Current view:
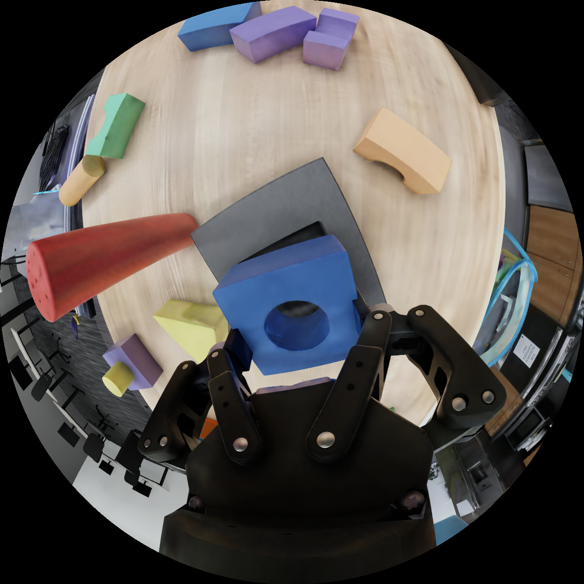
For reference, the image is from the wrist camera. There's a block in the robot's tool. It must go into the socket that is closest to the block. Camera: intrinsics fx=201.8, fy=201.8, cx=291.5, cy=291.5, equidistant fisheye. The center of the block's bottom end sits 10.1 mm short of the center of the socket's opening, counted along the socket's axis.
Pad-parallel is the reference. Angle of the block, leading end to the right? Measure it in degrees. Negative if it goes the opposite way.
1

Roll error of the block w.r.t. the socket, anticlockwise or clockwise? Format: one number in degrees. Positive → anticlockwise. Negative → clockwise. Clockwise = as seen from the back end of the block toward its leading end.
-9

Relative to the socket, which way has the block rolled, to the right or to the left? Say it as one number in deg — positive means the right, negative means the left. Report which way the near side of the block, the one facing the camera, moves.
9

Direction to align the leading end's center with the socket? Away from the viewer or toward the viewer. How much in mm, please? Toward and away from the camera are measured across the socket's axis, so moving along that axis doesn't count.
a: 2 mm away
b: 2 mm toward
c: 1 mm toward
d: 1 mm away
b

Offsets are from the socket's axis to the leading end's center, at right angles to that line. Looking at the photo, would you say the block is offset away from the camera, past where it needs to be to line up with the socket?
Yes

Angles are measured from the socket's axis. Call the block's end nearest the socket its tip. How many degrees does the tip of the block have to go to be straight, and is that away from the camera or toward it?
7°, away from the camera

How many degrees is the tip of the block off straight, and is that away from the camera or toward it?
7°, toward the camera

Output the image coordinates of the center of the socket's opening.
(297, 288)

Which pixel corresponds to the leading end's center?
(297, 296)

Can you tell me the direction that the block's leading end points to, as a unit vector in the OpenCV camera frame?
[0.02, -0.49, 0.87]

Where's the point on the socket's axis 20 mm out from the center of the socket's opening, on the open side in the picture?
(297, 299)

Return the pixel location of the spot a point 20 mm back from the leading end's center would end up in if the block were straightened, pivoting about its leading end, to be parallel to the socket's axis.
(297, 308)

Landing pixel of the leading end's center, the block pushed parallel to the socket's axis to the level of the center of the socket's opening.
(297, 291)
